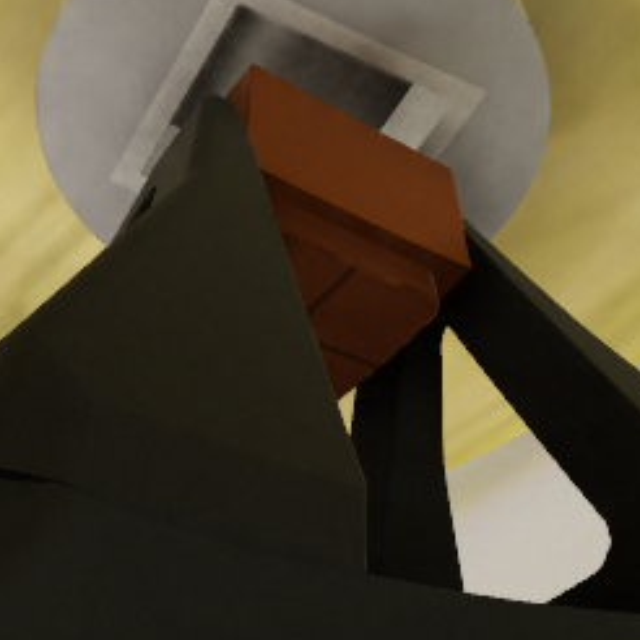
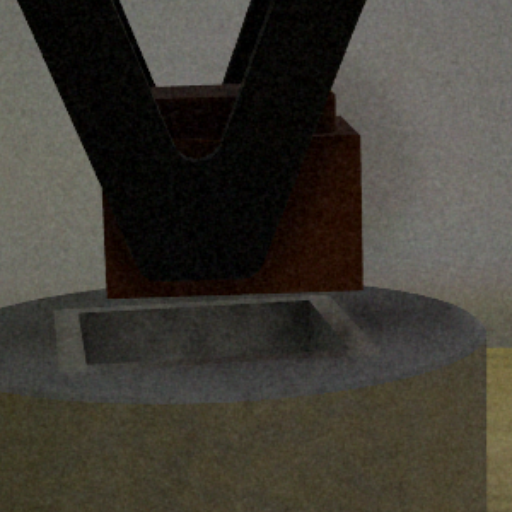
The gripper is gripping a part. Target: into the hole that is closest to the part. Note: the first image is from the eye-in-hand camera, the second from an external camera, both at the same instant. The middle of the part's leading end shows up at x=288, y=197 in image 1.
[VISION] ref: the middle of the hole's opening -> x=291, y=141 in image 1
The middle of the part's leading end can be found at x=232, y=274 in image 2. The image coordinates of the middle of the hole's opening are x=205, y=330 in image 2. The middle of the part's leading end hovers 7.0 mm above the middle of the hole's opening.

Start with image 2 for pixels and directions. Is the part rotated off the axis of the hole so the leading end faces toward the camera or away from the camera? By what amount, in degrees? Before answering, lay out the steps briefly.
If it were straight, the part would be seen about 80° from end-on
It's seen about 81° from end-on
Its rear end leans 81 - 80 = 1° away from the camera, so its leading end points toward the camera
Answer: toward, 1 degree
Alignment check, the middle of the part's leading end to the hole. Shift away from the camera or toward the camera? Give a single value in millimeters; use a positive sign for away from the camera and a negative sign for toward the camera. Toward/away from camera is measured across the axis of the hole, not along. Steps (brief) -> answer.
Image 2: leading end at x=232, y=274, hole at x=205, y=330
Image 1: leading end at x=288, y=197, hole at x=291, y=141
Let g be the gap along the axis, d the offset away from image 2's camera, and s the offset to the right in image 2
s ≈ 3.8 mm
In image 2 it looks 7.3 mm out along the axis: 0.98 g + 0.21 d = 7.3
In image 1 it looks -0.2 mm across the axis (right is positive): 0.84 d - 0.54 s = -0.2
Solving: g = 7.0 mm, d = 2.2 mm
Answer: -2.2
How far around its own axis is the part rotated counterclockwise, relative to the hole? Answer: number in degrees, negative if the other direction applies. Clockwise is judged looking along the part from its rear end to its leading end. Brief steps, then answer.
Across its leading end, its midline runs from x=112, y=278 to x=353, y=270
Matched to the hole, that would run from x=112, y=280 to x=351, y=268
So it's rolled about 6° clockwise
Answer: -6
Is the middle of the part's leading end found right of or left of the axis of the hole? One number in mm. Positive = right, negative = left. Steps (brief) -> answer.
Leading end at x=232, y=274, hole at x=205, y=330
Gap along the axis ≈ 7.0 mm
Pushed straight in, it lands at x=234, y=325
Its miss has a component of 29.0 px right
Scale that way ≈ 7.55 px/mm
Offset = 29.0 / 7.55 = 3.8 mm
Answer: 3.8
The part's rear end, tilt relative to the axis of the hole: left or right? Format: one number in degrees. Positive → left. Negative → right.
0
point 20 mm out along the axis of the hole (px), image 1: x=289, y=238
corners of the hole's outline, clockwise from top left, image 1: x=238, y=2, x=453, y=100, x=336, y=254, x=138, y=174
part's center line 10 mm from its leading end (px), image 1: x=288, y=248
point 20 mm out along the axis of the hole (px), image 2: x=200, y=179
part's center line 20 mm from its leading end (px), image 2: x=228, y=122
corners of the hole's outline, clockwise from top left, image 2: x=78, y=313, x=309, y=300, x=350, y=349, x=86, y=364
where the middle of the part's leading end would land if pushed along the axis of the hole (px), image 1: x=289, y=165
